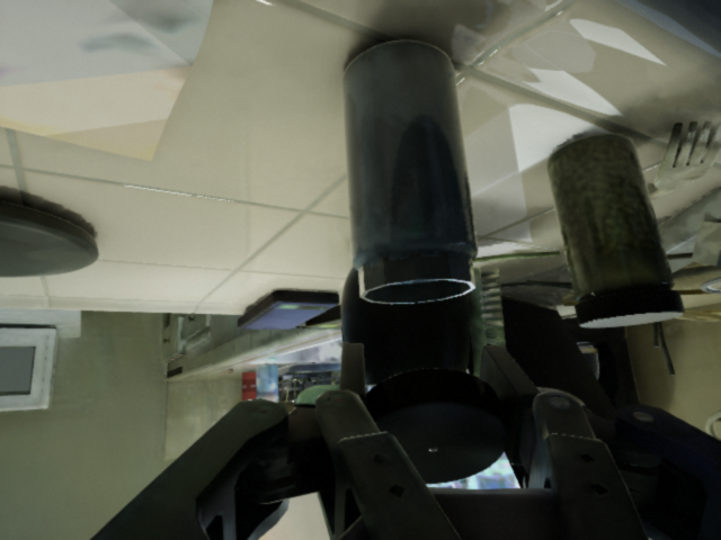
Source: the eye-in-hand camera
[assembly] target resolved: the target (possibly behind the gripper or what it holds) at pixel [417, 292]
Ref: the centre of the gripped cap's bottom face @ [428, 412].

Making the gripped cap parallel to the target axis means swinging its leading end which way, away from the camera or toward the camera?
Toward
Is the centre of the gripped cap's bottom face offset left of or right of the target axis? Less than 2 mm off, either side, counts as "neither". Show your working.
Leading end at [428, 412], target at [417, 292]
Gap along the axis ≈ 38.5 mm
Pushed straight on, it lands at [416, 293]
Its miss has a component of 0.5 px left
Scale that way ≈ 3.01 px/mm
Offset = 0.5 / 3.01 = 0.2 mm
Answer: neither
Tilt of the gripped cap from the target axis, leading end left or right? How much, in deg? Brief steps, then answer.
Leading end at [428, 412]
10 mm back along its center line: [432, 441]
If it were straight, that would be at [431, 446]
The difference has a component of 1.1 px right
At about 3.32 px/mm, that's 1.1 / 3.32 = 0.3 mm
Its tail end leans asin(0.3 / 10) = 2° that way, so its leading end points left
Answer: 2° left
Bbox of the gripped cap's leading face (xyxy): [358, 367, 499, 450]
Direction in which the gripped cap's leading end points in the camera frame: [0.00, -0.63, 0.78]
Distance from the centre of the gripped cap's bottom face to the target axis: 0.8 mm
